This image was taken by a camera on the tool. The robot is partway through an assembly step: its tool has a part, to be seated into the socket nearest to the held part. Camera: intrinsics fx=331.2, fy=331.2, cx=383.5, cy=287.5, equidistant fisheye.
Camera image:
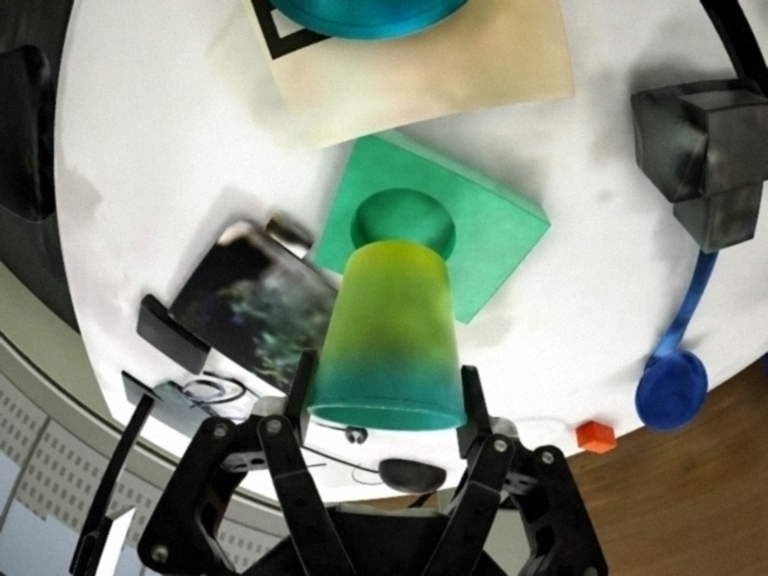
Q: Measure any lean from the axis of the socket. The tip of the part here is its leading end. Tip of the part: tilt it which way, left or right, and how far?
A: 5° to the right
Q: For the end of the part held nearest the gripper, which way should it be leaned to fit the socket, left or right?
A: left
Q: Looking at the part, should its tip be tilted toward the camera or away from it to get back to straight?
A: away
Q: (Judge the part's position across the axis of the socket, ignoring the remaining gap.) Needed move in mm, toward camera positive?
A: 7.3 mm
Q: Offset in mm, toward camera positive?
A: -7.3 mm
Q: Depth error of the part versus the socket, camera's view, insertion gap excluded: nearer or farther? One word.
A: farther
